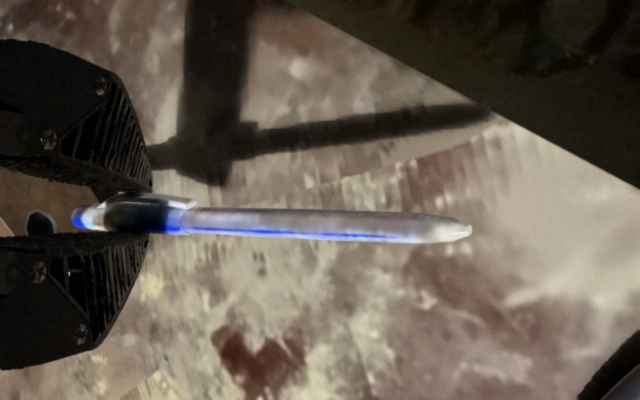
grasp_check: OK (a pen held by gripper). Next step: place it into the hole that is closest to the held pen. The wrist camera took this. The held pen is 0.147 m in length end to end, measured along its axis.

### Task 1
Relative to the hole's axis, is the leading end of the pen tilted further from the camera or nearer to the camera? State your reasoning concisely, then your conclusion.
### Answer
Leading end at (80, 215)
50 mm back along its center line: (171, 219)
If it were straight, that would be at (180, 177)
The difference has a component of 20.3 px nearer to the camera
At about 2.27 px/mm, that's 20.3 / 2.27 = 8.9 mm
Its tail end leans asin(8.9 / 50) = 10° that way, so its leading end points further from the camera
Answer: Further
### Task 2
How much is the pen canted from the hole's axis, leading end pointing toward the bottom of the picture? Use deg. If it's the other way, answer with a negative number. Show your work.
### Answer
Leading end at (80, 215)
50 mm back along its center line: (171, 219)
If it were straight, that would be at (180, 177)
The difference has a component of 35.5 px toward the bottom of the picture
At about 3.27 px/mm, that's 35.5 / 3.27 = 10.9 mm
Its tail end leans asin(10.9 / 50) = 13° that way, so its leading end points toward the top of the picture
Answer: -13
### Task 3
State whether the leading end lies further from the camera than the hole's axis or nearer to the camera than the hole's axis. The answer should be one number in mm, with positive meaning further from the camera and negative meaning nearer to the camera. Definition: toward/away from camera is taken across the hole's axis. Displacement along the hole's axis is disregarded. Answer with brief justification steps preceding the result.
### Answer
Leading end at (80, 215), hole at (41, 227)
Gap along the axis ≈ 19.0 mm
Pushed straight in, it lands at (48, 228)
Its miss has a component of 6.3 px further from the camera
Scale that way ≈ 2.41 px/mm
Offset = 6.3 / 2.41 = 2.6 mm
Answer: +2.6
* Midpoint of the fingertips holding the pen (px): (137, 212)
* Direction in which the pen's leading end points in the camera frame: [-0.79, -0.01, 0.61]
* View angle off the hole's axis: 36 deg
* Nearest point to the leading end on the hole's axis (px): (73, 214)
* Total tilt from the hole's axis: 16 deg
